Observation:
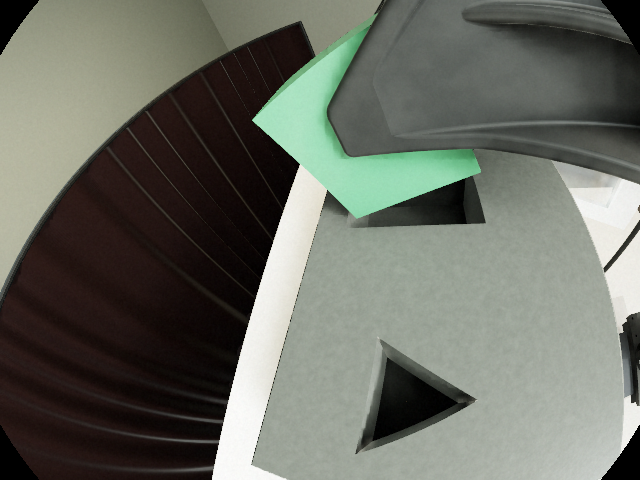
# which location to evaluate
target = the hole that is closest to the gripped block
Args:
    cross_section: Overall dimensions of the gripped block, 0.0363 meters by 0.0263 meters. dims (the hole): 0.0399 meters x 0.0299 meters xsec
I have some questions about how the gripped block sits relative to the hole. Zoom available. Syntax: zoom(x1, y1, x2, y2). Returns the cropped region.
zoom(270, 10, 590, 330)
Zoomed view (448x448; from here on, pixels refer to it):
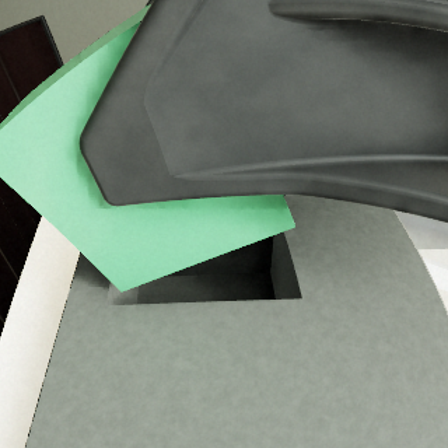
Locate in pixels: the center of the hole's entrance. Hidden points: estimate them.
[201, 250]
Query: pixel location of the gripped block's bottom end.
[198, 217]
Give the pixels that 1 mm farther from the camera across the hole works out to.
3.0
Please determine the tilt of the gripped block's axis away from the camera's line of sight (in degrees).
56°
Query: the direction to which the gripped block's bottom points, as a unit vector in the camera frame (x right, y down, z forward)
[0.66, 0.53, 0.53]
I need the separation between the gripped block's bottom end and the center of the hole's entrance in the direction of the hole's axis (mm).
8.8 mm
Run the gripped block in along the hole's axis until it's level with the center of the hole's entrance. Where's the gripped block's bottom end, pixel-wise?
[201, 249]
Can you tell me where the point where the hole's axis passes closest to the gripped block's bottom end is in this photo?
[197, 218]
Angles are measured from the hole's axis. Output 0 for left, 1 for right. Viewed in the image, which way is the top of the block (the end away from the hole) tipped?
0
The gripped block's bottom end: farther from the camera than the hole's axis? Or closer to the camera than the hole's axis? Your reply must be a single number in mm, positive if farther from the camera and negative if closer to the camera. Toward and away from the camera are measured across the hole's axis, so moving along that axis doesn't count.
+0.3
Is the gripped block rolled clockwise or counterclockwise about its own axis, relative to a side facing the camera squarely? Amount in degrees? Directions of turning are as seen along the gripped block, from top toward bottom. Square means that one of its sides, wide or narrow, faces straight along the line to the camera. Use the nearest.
Clockwise, 17°
